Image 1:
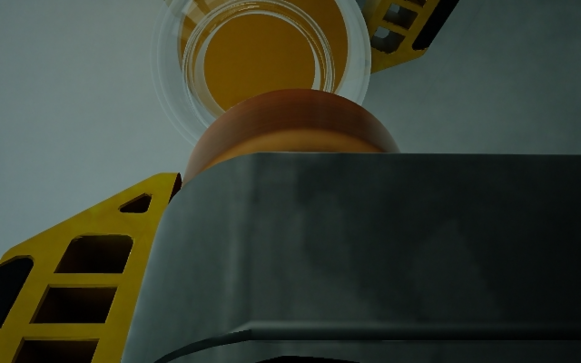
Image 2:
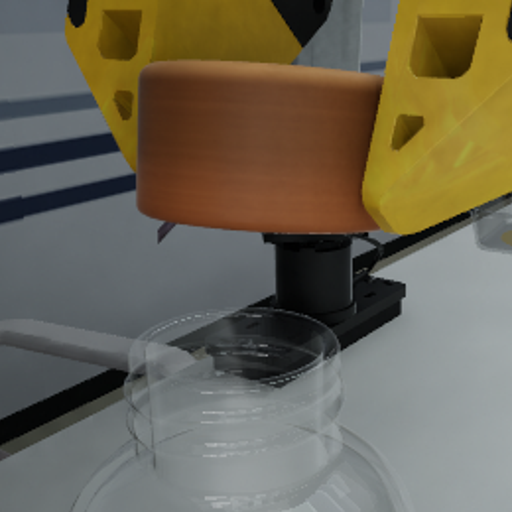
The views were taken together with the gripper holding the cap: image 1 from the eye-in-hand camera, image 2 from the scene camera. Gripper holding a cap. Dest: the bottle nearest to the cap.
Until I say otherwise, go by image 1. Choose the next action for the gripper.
Tilt the cap's rear end 9.0° up in the image, pivoting on its leading end. Shift the cap 8.7 mm left and 23.3 mm up in the image. Then slide it straight on.
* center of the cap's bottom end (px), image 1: [295, 192]
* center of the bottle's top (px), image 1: [257, 79]
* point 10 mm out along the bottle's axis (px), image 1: [255, 85]
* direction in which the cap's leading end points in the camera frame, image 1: [-0.04, -0.44, 0.90]
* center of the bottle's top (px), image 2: [235, 341]
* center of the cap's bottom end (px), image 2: [268, 218]
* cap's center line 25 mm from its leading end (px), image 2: [274, 84]
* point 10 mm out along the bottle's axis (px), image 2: [232, 286]
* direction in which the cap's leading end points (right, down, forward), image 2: [-0.06, 0.98, 0.18]
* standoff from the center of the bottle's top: 15.5 mm
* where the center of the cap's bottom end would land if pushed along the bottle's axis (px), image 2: [270, 293]
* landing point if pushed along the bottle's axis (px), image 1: [293, 173]
